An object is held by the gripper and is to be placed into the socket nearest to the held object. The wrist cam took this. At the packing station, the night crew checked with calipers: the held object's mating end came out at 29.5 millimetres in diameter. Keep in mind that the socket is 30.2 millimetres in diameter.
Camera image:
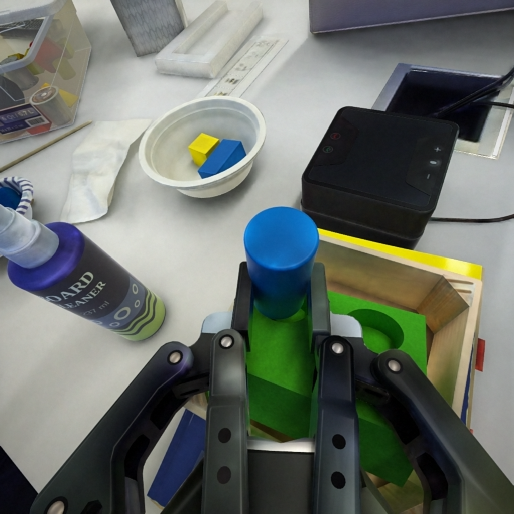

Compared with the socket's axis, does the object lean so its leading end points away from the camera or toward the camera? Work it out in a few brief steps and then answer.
If it were straight, the object would be seen about 50° from end-on
It's seen about 22° from end-on
Its tail end leans 50 - 22 = 28° toward the camera, so its leading end points away from the camera
Answer: Away
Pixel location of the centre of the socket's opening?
(285, 303)
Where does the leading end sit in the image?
(278, 294)
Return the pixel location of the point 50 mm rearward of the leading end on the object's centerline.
(280, 247)
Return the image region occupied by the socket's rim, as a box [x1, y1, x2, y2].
[259, 286, 311, 322]
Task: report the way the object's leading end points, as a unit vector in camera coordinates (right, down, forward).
[0.05, 0.49, 0.87]
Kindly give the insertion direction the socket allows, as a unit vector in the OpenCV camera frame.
[0.01, 0.84, 0.54]
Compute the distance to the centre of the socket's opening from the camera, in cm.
17.3 cm
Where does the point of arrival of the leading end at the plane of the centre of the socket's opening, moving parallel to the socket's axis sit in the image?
(277, 303)
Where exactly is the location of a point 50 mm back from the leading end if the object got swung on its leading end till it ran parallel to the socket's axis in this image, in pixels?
(281, 211)
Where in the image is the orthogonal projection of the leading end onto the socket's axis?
(285, 294)
